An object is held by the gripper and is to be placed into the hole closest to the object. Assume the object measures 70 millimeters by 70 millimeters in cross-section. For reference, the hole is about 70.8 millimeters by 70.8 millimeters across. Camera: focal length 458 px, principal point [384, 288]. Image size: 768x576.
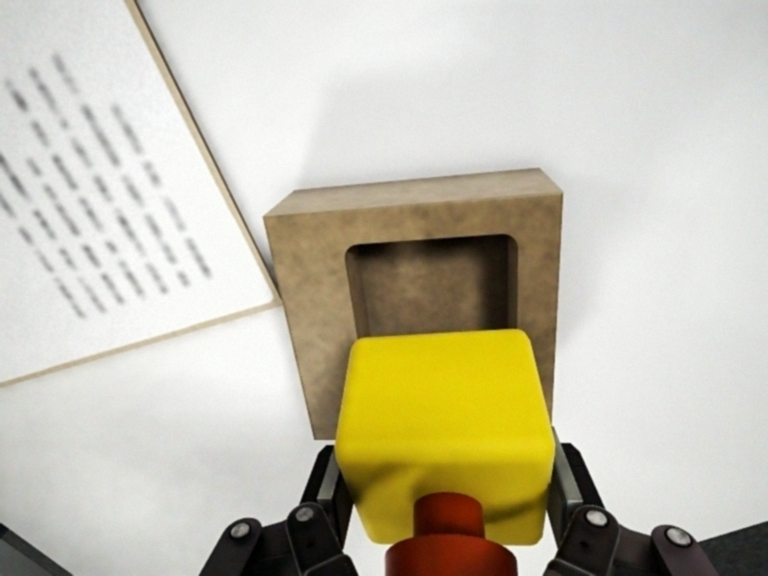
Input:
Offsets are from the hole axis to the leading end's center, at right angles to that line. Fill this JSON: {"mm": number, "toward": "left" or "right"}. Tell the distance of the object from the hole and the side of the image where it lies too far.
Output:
{"mm": 4.1, "toward": "right"}

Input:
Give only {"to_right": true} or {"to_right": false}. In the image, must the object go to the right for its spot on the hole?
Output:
{"to_right": false}

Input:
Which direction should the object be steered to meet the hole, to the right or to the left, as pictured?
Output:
It should be steered to the left.

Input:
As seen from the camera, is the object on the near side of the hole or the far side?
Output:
far

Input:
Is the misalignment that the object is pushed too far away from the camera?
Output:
Yes

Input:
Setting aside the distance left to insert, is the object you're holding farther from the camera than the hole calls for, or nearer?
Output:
Farther

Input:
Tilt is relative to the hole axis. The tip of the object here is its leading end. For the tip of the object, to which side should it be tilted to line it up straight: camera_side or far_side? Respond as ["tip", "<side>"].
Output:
["tip", "far_side"]

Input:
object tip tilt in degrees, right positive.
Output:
-2

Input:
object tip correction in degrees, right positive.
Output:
2

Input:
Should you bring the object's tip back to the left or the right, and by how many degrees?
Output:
The right, 2°
